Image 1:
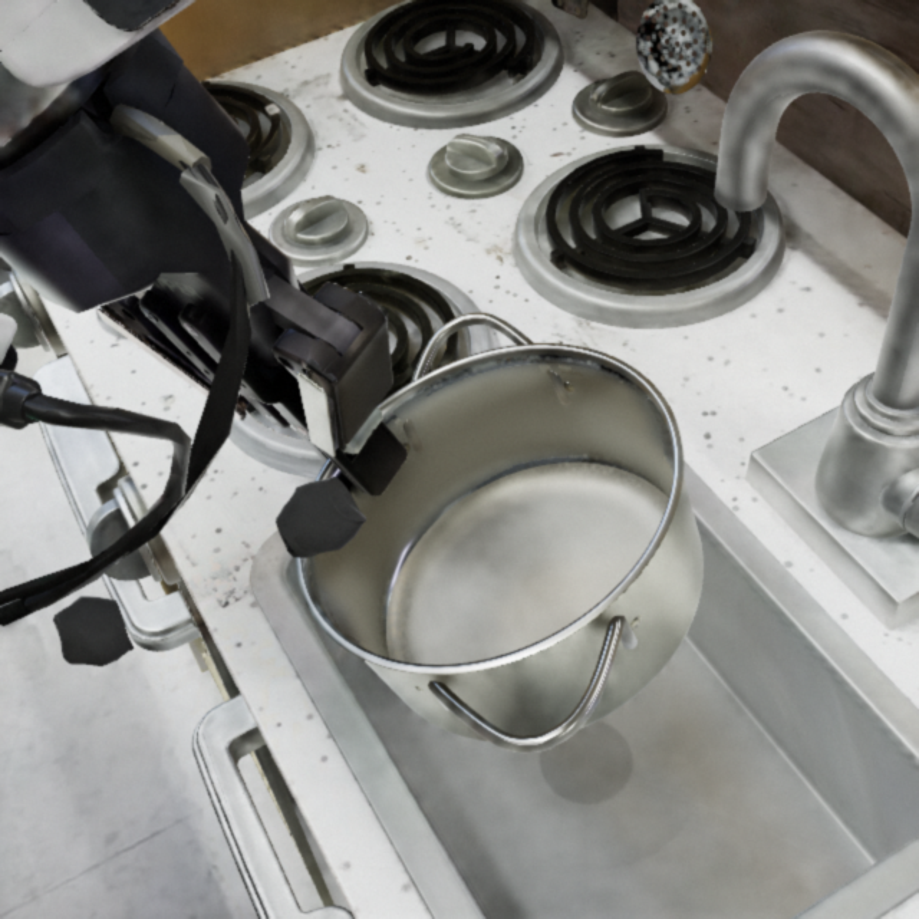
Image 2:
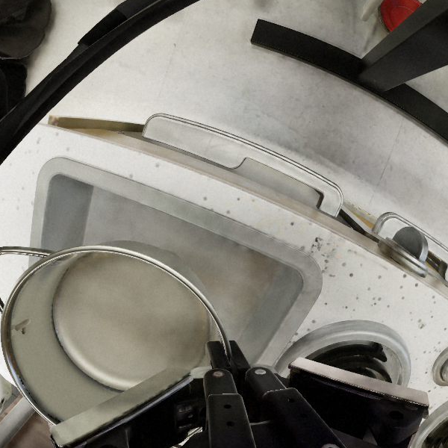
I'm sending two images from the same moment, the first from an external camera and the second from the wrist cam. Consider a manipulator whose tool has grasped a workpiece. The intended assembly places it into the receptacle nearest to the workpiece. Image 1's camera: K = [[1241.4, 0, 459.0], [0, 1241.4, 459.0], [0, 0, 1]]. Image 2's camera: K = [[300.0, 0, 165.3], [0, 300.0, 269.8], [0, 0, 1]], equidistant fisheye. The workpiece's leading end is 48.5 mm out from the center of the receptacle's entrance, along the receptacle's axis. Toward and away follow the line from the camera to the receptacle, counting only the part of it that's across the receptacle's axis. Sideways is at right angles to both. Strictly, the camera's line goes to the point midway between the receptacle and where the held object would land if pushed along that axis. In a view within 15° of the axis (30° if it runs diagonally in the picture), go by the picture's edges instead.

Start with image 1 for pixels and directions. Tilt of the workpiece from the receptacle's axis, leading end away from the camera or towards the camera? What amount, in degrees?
towards, 1 degree
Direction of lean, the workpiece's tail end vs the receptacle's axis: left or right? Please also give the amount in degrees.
left, 16 degrees
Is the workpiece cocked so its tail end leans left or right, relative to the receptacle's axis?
left
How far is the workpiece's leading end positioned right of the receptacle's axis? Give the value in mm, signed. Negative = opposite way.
-14.5
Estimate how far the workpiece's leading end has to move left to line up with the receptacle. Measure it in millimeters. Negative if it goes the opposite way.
-14.5
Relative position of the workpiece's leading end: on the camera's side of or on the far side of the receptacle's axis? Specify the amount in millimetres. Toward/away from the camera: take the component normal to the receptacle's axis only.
far side, 1.0 mm
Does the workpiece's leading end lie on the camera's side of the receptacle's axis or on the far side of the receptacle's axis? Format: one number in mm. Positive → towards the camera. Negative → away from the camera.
-1.0
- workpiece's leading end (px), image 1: (540,599)
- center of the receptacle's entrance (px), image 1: (584,672)
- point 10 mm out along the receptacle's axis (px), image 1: (583,658)
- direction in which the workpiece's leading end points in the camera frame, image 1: [0.36, 0.63, 0.69]
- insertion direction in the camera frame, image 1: [0.09, 0.65, 0.75]
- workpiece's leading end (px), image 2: (130,322)
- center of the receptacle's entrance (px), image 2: (142,298)
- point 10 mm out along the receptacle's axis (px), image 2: (137,304)
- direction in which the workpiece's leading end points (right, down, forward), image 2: [0.10, -0.24, 0.96]
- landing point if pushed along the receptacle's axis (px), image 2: (154,291)
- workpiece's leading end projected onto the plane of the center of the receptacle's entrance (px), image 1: (545,672)
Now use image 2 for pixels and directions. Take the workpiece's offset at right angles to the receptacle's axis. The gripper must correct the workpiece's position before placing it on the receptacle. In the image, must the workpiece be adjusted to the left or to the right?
To the left
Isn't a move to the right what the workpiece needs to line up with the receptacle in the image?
No
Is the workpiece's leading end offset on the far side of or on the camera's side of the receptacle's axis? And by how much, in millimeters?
camera's side, 14.0 mm
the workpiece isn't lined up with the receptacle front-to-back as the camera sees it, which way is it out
forward, toward the camera
